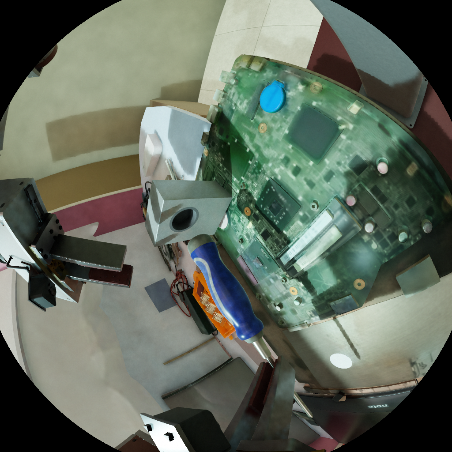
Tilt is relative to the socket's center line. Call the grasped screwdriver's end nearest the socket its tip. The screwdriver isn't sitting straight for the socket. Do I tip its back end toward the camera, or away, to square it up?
Toward
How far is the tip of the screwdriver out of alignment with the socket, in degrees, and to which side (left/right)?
6 degrees, right
